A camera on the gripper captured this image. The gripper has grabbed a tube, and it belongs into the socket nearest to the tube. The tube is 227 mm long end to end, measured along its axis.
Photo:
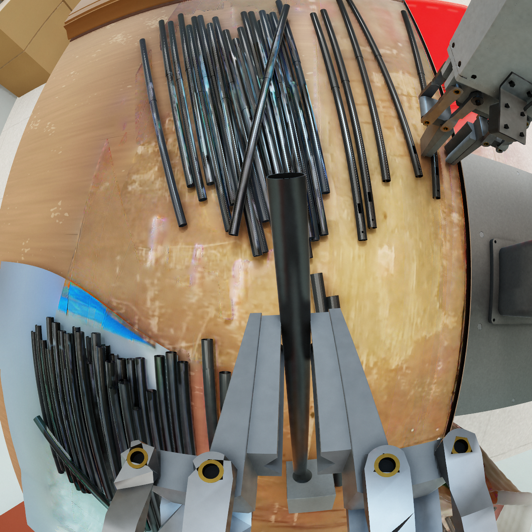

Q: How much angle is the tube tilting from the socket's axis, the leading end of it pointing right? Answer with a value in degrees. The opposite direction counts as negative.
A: 0
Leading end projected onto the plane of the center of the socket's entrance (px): [300, 475]
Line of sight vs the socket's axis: 25°
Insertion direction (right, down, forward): [0.10, 0.93, 0.34]

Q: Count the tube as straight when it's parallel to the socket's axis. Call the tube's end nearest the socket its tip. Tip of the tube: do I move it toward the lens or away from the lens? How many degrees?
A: Toward the lens, 9°

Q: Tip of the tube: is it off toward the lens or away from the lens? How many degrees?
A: Away from the lens, 9°
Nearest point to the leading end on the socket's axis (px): [302, 469]
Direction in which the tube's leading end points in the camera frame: [0.10, 0.87, 0.48]
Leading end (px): [300, 469]
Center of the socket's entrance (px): [302, 475]
